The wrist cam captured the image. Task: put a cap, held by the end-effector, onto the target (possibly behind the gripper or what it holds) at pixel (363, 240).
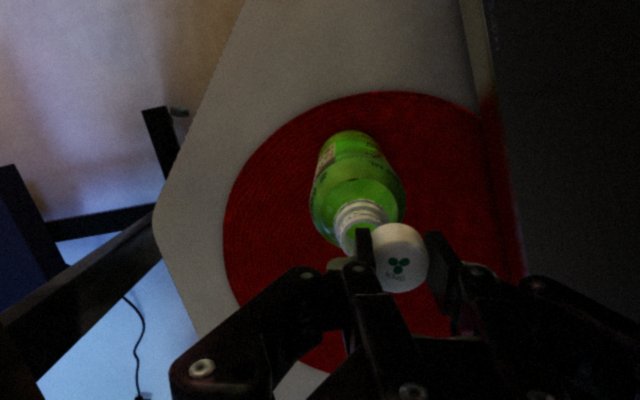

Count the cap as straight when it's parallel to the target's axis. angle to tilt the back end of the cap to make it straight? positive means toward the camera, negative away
+5.7°
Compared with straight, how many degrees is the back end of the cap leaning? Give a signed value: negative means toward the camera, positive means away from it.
+5.7°
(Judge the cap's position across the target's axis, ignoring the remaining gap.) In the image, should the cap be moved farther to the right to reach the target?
No
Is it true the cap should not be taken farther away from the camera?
Yes
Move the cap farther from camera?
No
